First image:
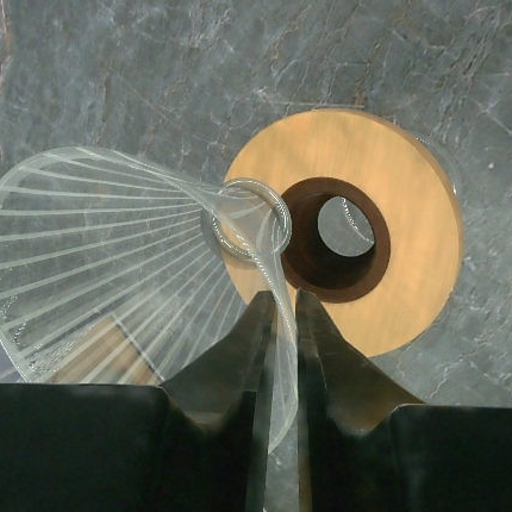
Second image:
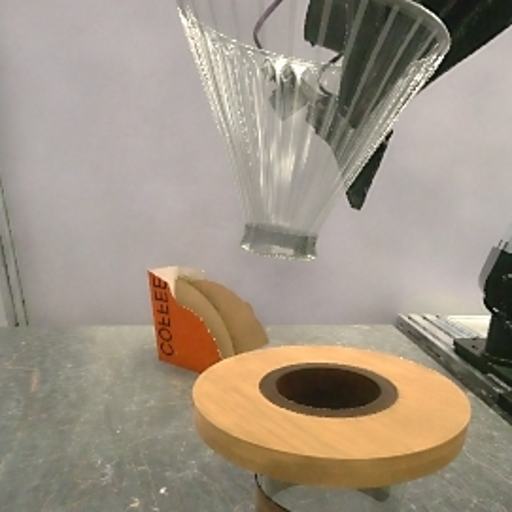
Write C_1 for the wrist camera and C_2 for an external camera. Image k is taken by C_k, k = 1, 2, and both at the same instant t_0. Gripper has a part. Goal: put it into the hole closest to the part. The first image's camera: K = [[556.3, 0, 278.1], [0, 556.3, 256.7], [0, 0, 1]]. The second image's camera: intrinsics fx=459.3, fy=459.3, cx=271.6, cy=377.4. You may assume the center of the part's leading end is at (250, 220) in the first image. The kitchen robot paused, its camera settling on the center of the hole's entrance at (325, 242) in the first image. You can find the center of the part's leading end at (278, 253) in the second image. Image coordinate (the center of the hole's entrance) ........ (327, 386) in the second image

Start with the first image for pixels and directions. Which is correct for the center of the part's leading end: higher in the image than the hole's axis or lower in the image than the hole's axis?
Higher
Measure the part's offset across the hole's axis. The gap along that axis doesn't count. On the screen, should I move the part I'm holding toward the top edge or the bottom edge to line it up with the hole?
bottom
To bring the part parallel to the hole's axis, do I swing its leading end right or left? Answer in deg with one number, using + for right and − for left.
5
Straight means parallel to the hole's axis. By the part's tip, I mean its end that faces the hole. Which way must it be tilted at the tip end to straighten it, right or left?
right
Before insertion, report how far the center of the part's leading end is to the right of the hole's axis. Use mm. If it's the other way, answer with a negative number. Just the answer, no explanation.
-8
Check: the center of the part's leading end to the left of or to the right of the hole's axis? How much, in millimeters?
Left, 8 mm
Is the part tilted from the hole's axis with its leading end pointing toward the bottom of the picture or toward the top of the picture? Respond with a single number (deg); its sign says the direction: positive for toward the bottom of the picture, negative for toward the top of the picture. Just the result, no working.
-6
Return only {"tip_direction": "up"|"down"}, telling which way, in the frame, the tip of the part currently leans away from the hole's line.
{"tip_direction": "up"}
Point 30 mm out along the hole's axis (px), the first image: (299, 262)
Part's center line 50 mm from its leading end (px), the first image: (181, 281)
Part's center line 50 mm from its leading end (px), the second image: (298, 121)
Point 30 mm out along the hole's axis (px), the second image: (331, 321)
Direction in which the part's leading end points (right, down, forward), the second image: [-0.15, 0.91, 0.39]
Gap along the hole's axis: 56 mm
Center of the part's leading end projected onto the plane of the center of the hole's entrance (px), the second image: (275, 375)
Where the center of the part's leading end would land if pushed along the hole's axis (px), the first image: (310, 188)
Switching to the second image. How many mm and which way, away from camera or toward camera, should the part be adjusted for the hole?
10 mm toward the camera.
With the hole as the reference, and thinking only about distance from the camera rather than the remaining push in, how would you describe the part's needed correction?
Closer to the camera
